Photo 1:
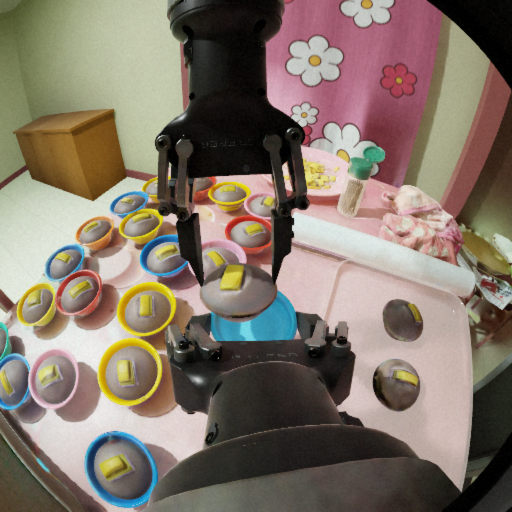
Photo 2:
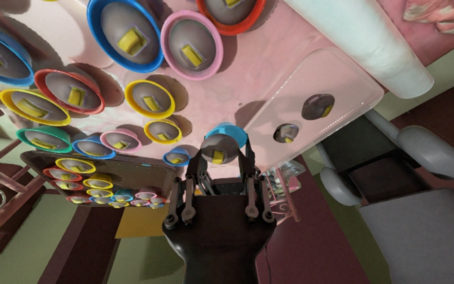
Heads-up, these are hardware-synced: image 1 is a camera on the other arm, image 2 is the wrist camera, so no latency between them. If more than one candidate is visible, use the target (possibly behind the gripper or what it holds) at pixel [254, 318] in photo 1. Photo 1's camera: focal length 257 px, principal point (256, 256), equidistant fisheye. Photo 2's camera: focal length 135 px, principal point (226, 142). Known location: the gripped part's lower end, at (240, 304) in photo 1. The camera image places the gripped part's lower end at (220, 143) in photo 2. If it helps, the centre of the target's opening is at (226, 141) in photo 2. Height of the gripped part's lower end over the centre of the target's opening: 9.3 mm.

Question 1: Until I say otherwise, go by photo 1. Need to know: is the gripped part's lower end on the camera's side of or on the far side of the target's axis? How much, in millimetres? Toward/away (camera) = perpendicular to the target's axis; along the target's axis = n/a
Far side, 7 mm
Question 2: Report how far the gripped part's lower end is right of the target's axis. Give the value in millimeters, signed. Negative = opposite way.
-12
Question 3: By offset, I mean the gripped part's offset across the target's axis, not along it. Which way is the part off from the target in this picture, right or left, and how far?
Left, 12 mm
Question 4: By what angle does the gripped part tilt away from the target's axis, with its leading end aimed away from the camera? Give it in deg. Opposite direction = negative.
-12
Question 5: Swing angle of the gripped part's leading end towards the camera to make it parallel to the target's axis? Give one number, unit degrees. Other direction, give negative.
-12
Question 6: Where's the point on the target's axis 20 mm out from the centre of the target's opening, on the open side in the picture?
(255, 305)
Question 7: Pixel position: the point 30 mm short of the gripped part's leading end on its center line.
(237, 277)
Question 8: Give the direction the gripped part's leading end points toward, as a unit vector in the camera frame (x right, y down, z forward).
[0.02, 0.83, 0.55]
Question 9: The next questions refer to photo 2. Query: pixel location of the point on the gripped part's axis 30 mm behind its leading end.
(220, 155)
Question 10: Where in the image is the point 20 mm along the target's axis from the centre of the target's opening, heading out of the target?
(227, 150)
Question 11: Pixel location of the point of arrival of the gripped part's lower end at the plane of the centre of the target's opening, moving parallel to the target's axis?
(219, 138)
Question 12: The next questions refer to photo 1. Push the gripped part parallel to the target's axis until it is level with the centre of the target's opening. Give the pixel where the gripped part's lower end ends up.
(240, 310)
